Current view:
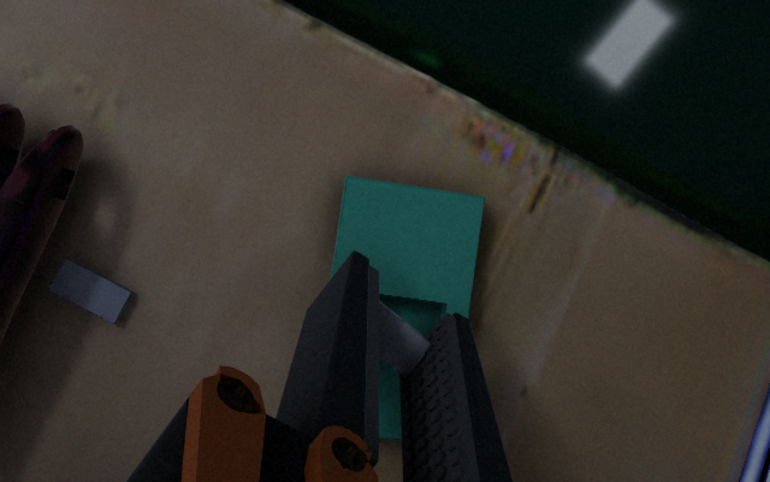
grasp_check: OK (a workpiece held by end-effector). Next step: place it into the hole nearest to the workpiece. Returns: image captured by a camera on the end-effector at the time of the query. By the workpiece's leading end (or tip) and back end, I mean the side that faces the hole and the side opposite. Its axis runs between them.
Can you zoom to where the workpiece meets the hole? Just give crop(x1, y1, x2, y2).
crop(230, 190, 510, 470)
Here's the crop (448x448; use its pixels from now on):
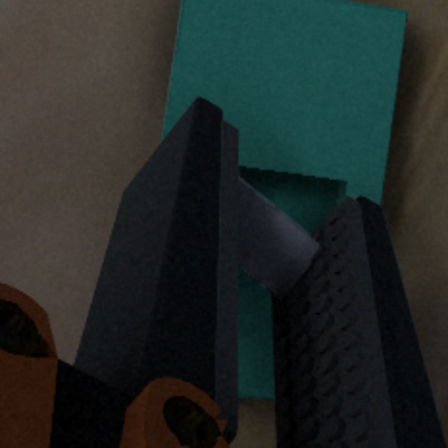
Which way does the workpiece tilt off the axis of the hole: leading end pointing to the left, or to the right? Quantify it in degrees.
8 deg left
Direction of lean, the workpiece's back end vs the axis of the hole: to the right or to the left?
right
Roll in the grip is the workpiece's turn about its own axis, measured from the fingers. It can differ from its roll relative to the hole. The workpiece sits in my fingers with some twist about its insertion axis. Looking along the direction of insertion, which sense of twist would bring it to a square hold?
Counterclockwise
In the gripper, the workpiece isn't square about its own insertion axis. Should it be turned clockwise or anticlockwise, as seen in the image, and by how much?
anticlockwise, 7°
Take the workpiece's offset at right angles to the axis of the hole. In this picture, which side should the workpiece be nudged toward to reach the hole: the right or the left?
It should be nudged toward the right.
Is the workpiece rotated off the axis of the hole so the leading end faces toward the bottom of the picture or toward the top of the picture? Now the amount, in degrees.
10 deg up
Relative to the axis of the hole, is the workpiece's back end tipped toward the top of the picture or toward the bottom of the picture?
down
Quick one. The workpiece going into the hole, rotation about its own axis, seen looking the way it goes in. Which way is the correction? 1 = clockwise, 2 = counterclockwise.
2
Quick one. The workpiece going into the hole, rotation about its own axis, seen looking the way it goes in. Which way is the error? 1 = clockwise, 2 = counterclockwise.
1
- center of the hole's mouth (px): [284, 204]
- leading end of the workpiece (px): [235, 214]
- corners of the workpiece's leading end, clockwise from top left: [208, 151], [302, 227], [262, 277], [166, 202]
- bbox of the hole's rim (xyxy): [220, 164, 347, 243]
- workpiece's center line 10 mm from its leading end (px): [251, 232]
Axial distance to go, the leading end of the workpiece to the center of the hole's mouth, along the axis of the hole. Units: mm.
Unclear when looking along the axis: about 2 to 25 mm. A look from the side would help.
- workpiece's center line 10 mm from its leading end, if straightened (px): [242, 221]
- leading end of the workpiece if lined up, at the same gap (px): [301, 214]
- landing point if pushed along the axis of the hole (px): [224, 204]
